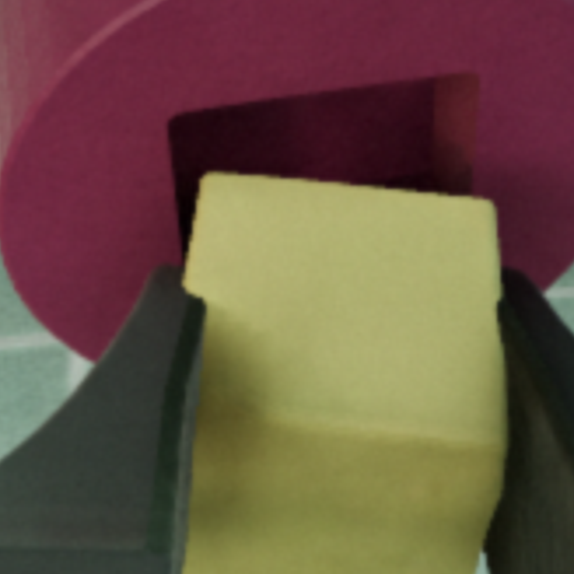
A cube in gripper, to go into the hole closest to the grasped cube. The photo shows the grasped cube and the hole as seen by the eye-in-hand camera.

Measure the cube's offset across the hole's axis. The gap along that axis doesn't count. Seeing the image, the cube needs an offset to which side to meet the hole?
The right

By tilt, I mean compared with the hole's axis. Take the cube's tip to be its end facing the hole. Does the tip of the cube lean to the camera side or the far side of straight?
It leans to the far side, by 4°.

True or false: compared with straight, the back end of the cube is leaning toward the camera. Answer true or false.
true

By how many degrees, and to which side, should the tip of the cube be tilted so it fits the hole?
14° to the left

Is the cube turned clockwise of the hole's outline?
Yes.

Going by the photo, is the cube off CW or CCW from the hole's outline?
It's off 5° CW.

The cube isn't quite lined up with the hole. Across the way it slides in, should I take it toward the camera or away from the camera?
toward

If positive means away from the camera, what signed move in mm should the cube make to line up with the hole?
-6.9 mm
